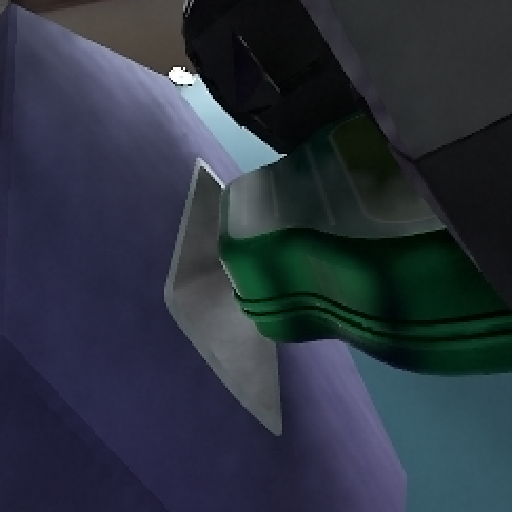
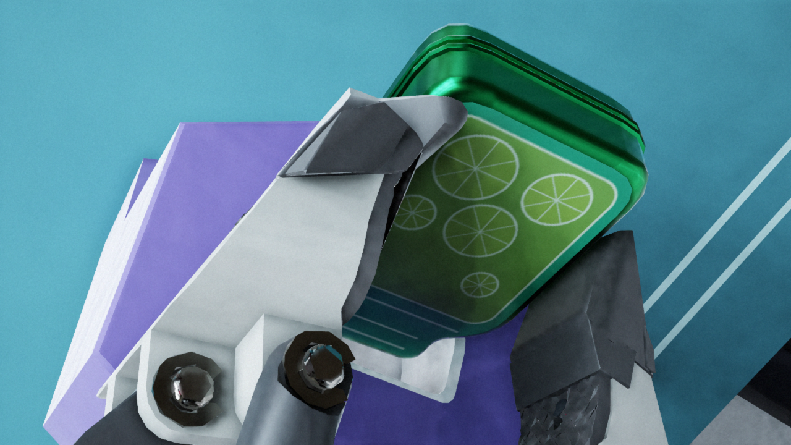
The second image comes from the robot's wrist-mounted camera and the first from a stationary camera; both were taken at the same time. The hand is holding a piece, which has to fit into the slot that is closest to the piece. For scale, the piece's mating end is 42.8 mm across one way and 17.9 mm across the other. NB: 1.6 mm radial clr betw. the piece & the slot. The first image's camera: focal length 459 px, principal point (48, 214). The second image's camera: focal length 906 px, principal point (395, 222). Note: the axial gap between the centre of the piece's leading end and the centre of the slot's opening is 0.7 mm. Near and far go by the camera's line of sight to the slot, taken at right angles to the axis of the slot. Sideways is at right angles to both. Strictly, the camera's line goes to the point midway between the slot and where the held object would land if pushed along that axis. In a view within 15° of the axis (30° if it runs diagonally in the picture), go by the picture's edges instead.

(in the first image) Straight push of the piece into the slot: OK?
Not yet. Swing the piece's tail end 11° up in the image and 6° towards the camera, pivoting on its leading end. Then slide it straight in.

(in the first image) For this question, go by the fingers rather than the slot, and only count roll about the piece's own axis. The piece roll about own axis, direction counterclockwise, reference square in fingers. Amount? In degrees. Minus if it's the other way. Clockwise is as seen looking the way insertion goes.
1
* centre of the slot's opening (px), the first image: (230, 262)
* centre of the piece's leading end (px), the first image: (232, 260)
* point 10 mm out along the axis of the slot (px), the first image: (290, 233)
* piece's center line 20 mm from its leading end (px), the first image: (380, 220)
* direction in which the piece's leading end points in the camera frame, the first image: [-0.79, 0.32, 0.52]
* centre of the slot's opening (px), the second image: (356, 313)
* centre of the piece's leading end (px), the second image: (360, 315)
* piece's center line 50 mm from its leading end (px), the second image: (505, 151)
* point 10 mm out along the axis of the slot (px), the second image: (379, 293)
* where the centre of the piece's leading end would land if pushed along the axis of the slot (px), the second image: (359, 316)
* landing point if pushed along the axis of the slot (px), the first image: (227, 262)

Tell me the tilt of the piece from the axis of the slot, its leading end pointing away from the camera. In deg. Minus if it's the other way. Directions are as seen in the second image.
-10

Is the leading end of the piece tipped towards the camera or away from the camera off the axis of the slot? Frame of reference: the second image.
towards

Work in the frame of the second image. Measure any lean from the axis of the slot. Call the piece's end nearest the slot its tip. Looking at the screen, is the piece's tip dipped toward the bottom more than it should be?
Yes

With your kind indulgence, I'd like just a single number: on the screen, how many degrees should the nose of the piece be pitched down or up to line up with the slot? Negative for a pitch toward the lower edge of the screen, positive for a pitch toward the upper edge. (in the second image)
+7°
